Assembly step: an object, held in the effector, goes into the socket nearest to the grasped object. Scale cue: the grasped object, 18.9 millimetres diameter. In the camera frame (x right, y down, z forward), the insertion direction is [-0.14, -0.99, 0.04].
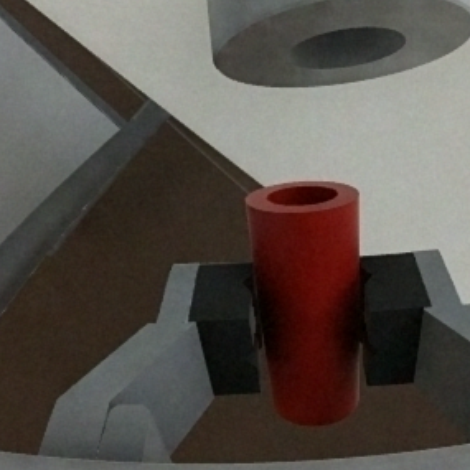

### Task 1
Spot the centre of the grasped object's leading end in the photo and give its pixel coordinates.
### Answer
[302, 195]
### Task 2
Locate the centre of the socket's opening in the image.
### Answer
[346, 49]
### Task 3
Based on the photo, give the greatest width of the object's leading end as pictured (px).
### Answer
114 px
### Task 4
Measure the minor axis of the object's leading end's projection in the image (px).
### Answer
31 px
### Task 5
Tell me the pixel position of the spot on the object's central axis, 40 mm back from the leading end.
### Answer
[315, 391]
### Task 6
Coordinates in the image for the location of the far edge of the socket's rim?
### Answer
[346, 67]
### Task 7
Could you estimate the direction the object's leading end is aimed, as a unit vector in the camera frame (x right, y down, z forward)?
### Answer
[-0.05, -0.95, -0.29]
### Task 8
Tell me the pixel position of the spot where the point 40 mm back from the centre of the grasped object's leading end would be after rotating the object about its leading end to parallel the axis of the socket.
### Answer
[335, 424]
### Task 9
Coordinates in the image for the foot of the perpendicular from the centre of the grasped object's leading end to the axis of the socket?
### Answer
[368, 185]
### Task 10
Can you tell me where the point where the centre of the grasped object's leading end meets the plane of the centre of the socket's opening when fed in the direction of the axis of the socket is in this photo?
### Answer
[282, 57]
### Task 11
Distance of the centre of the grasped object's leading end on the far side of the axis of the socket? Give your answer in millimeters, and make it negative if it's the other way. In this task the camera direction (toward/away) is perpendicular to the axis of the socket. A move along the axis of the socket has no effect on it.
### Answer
-1
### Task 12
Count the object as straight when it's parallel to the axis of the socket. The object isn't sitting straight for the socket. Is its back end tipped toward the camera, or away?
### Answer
Away
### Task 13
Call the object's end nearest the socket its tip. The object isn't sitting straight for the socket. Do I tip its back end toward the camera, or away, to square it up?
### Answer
Toward
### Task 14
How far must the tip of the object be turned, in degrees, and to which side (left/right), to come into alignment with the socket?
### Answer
6 degrees, left
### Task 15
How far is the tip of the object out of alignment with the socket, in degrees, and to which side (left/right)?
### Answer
6 degrees, right
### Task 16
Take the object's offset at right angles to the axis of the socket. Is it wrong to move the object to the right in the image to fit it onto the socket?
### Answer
No
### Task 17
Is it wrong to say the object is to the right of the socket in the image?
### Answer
Yes
